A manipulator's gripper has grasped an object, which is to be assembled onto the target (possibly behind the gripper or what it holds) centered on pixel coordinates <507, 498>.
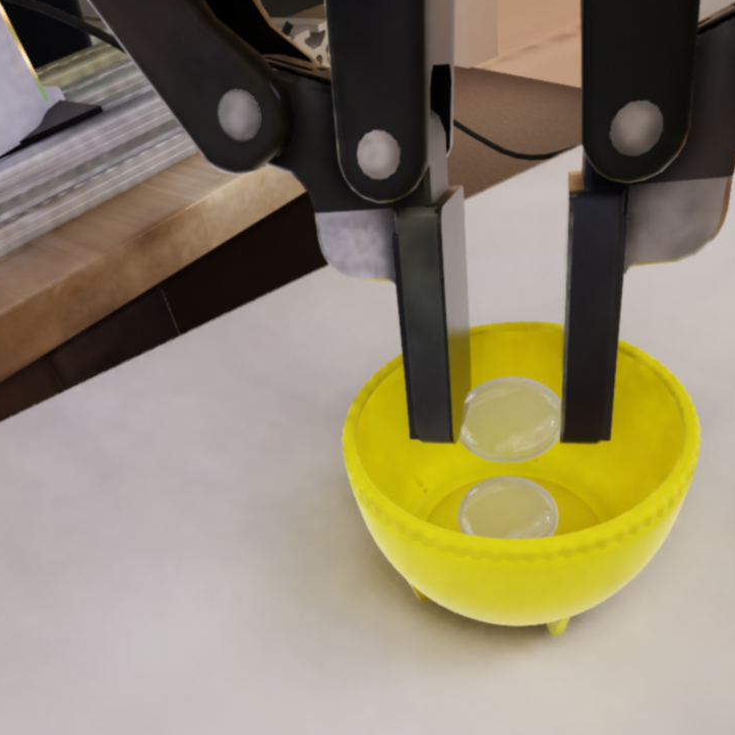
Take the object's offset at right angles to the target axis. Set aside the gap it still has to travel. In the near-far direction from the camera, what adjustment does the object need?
Move it farther from the camera.
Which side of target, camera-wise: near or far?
Near.
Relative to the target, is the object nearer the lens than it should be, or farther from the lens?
Nearer
